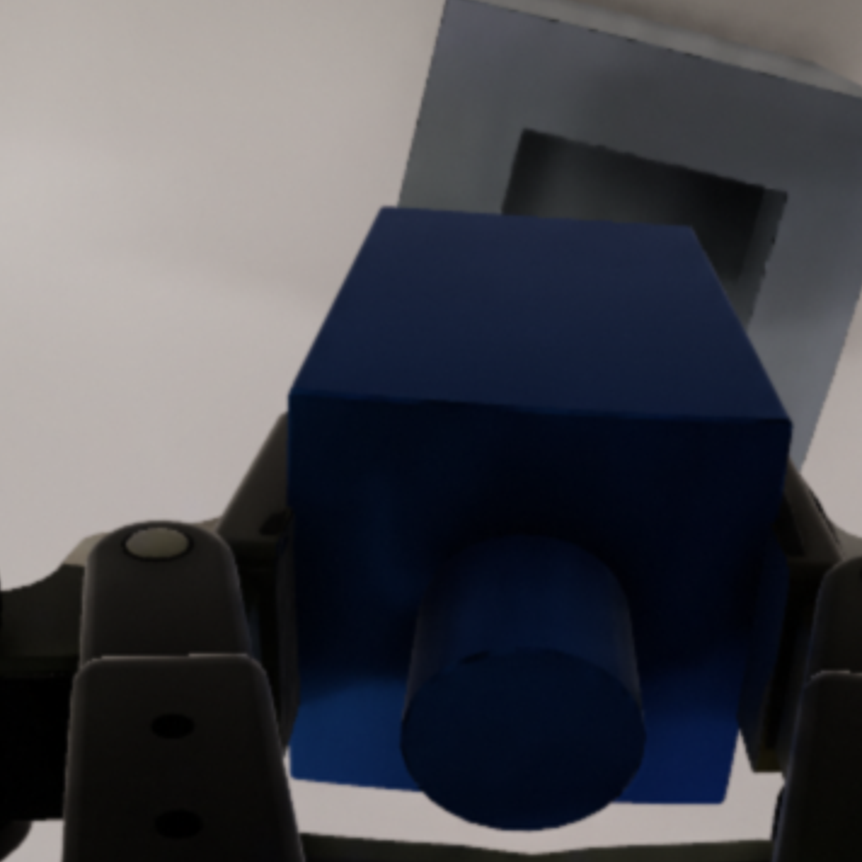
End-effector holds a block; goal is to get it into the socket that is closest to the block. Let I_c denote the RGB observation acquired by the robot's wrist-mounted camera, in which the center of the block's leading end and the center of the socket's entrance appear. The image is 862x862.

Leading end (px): (525, 363)
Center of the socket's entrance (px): (621, 290)
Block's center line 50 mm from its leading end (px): (524, 526)
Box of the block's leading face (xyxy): [368, 205, 693, 506]
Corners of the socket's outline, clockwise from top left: (521, 127), (788, 191), (712, 439), (457, 383)
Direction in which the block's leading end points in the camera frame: [0.03, -0.16, 0.99]
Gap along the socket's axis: 52.5 mm
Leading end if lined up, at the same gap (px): (647, 395)
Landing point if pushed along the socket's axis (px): (526, 264)
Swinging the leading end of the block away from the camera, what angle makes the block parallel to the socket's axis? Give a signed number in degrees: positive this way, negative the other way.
0
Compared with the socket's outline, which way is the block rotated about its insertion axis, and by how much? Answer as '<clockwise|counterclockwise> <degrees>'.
counterclockwise 10
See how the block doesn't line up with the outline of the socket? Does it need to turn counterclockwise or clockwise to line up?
clockwise
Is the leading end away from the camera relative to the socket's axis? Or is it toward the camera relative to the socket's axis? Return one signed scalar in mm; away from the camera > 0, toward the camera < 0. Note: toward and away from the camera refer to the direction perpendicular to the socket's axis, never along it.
-7.4
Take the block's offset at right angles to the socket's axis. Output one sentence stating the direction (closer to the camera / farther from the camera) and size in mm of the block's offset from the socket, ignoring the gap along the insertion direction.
The block is 7.4 mm closer to the camera.
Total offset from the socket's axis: 18.6 mm
